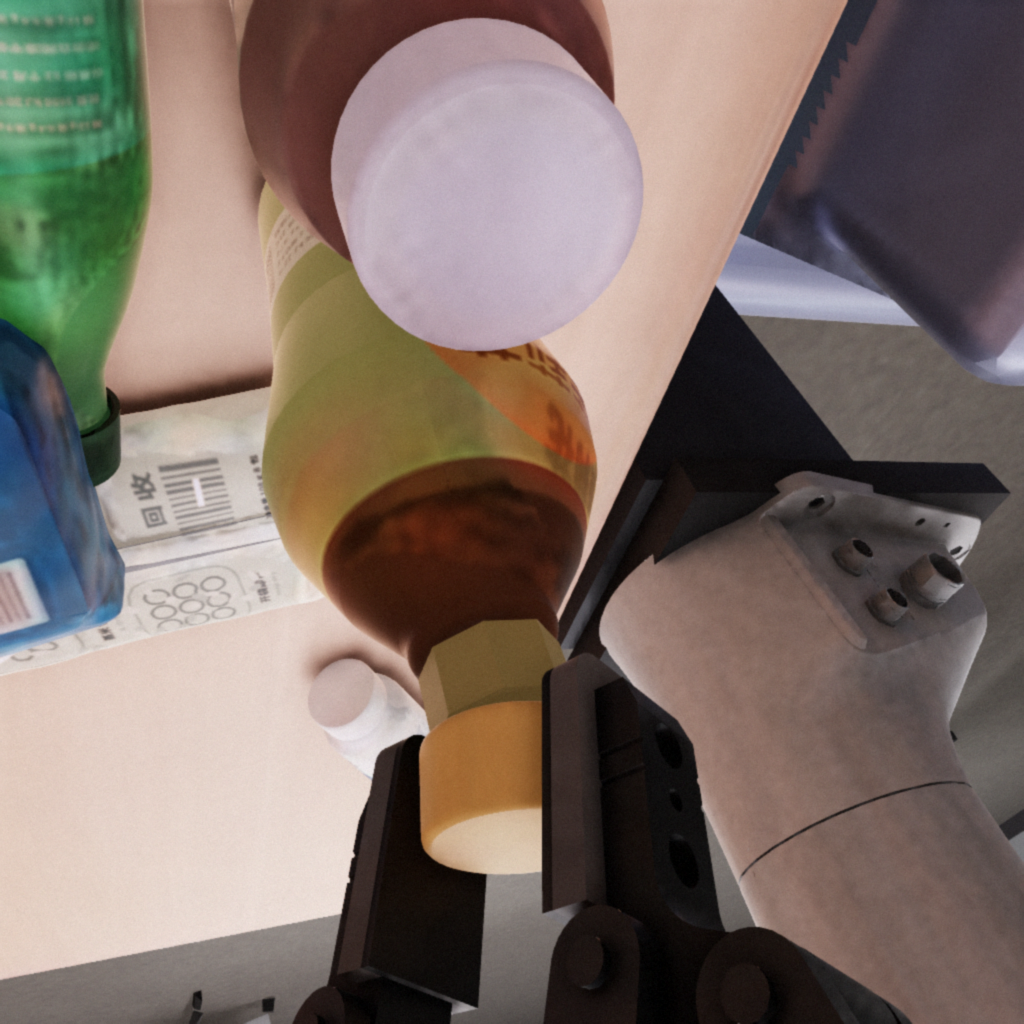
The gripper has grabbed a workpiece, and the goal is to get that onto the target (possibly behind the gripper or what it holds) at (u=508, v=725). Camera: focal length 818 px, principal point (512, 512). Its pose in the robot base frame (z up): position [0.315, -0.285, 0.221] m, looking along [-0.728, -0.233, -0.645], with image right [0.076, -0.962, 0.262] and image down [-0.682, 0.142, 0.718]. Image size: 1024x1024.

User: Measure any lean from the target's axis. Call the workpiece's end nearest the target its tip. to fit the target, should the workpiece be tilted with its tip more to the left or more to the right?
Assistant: left
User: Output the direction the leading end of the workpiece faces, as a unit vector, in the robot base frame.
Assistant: [0.03, -0.19, -0.98]
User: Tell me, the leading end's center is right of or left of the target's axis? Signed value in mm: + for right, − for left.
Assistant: 0.1
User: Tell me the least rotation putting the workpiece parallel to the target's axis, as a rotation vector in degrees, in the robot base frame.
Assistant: [11, 2, 0]
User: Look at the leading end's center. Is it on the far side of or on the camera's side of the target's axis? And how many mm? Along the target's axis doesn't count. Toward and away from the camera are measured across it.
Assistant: camera's side, 0.3 mm
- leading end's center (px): (514, 743)
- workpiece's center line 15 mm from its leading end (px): (521, 835)
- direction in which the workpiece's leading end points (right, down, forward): [-0.07, -0.75, 0.66]
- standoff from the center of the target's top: 3.4 mm
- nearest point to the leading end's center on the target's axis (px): (513, 744)
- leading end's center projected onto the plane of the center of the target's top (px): (508, 724)
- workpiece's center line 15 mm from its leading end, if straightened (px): (540, 831)
